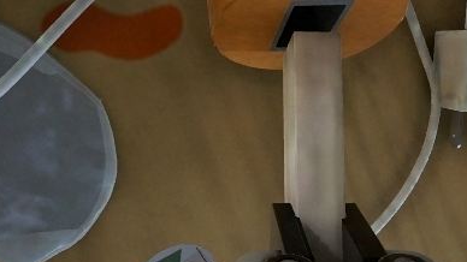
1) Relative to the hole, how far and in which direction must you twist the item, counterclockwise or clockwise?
Twist it 6° clockwise.

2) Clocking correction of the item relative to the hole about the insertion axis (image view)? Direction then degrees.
CW 6 deg

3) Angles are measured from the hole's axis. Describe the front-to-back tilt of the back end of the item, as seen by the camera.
Leaning away from the camera

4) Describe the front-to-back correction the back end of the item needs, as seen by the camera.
Leaning toward the camera

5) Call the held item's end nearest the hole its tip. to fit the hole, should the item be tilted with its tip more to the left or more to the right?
left

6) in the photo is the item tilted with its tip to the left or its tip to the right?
right

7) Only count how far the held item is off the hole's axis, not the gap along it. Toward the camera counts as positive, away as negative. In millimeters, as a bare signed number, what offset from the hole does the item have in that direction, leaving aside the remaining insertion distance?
-3.5
